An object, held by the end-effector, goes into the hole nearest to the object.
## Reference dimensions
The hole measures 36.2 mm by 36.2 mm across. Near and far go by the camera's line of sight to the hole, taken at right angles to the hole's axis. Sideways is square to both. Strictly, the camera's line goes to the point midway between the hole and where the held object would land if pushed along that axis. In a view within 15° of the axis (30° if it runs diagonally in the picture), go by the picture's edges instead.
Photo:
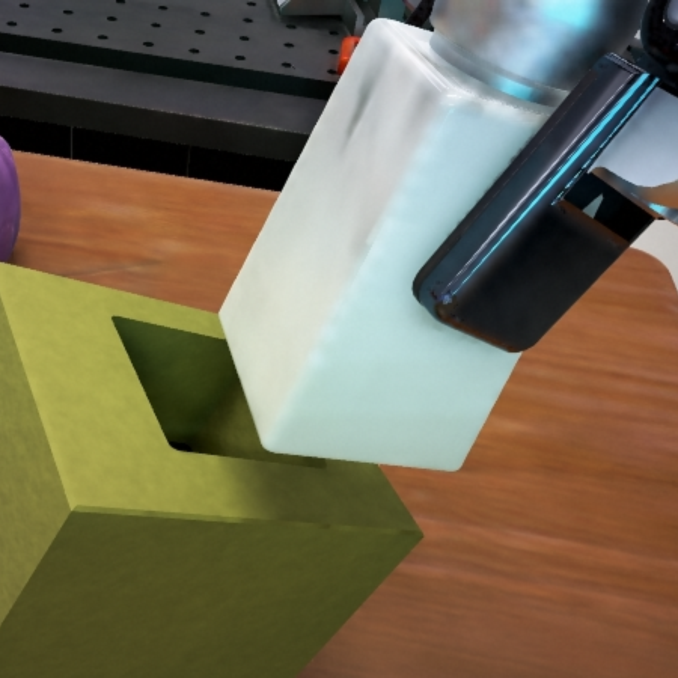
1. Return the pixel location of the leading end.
(331, 390)

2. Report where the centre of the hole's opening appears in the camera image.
(218, 391)

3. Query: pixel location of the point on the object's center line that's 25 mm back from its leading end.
(395, 269)

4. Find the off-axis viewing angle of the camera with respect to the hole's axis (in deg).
61

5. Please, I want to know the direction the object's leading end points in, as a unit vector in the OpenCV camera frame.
[-0.31, 0.76, 0.56]

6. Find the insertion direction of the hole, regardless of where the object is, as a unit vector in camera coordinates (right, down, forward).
[-0.48, 0.74, 0.47]

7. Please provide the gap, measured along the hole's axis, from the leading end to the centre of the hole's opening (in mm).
17.8

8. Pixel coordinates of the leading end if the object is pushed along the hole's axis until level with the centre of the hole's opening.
(277, 463)

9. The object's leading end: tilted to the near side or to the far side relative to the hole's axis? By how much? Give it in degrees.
8 deg to the far side

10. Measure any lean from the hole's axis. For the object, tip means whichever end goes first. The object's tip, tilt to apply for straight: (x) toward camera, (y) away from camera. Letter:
x

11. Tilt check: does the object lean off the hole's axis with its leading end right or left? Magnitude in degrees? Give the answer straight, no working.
8 deg right

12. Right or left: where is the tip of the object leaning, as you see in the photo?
right

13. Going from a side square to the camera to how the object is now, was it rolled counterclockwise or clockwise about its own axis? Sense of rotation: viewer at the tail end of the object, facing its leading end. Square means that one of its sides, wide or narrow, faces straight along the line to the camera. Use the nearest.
Counterclockwise

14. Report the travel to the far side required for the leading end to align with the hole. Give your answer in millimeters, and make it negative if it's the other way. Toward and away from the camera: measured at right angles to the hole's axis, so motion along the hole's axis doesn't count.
9.2

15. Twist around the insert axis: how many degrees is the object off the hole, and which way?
11°, clockwise

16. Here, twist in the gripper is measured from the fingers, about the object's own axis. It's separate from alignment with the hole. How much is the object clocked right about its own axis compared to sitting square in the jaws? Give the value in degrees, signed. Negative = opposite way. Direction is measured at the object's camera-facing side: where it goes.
-9
